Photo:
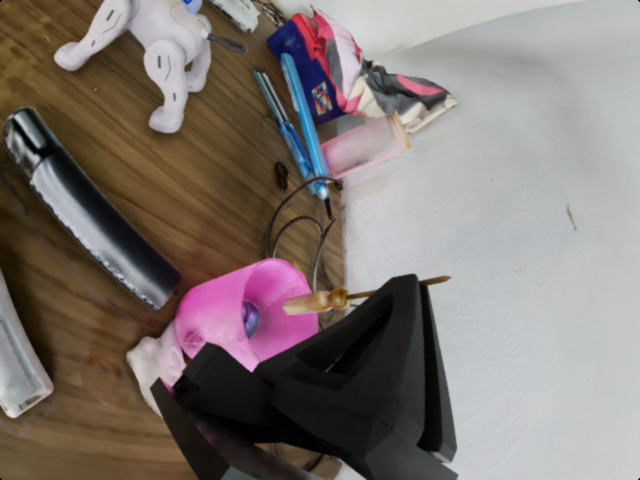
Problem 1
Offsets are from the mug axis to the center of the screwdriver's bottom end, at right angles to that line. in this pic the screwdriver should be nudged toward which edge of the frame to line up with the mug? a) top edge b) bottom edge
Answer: b
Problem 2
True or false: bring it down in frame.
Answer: True
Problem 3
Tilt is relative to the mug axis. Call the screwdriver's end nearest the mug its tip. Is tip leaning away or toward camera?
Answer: away
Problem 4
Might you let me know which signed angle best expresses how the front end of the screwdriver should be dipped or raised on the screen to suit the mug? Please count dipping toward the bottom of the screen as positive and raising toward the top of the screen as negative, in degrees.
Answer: +2°
